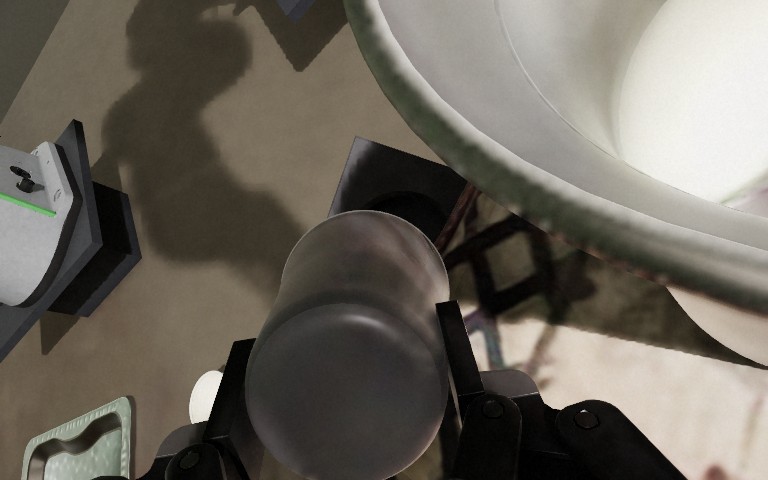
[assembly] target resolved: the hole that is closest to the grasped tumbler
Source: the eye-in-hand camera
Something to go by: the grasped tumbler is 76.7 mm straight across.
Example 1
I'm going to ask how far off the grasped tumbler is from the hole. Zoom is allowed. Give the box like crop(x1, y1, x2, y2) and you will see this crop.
crop(190, 100, 540, 450)
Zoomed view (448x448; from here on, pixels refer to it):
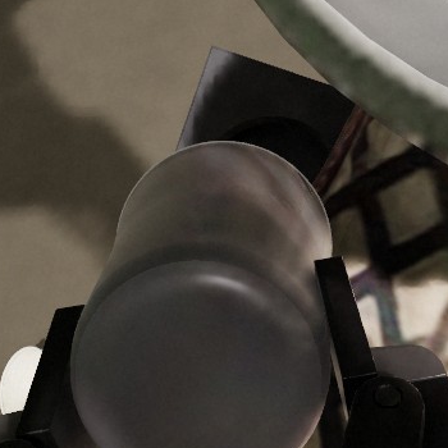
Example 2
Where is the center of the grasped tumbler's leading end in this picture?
(223, 248)
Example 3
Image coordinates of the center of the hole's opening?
(272, 190)
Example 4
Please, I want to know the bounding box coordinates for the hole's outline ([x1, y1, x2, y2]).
[198, 116, 347, 264]
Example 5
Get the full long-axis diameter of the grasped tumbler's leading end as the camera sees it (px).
216 px
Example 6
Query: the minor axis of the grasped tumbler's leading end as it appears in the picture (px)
209 px
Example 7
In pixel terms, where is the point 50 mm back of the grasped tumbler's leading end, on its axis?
(215, 291)
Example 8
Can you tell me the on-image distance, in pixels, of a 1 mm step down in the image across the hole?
1.9
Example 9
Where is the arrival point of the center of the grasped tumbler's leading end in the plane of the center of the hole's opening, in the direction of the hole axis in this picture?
(241, 232)
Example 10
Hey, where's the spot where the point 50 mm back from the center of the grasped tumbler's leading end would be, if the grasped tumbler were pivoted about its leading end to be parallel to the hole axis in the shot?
(209, 261)
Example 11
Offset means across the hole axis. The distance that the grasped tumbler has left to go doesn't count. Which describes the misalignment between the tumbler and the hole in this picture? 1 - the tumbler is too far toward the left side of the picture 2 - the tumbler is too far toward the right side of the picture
1
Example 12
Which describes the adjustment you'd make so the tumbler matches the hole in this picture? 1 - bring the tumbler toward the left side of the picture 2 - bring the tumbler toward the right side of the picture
2
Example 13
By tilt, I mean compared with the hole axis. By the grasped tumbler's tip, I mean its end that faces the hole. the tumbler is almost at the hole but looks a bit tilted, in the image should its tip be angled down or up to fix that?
its tip should be angled down.
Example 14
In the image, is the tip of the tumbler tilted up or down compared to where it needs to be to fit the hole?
up
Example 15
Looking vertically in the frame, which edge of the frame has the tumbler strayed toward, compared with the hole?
The bottom edge
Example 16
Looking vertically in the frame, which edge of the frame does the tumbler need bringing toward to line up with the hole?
The top edge
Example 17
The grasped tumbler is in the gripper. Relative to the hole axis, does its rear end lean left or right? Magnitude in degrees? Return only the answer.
right, 2 deg
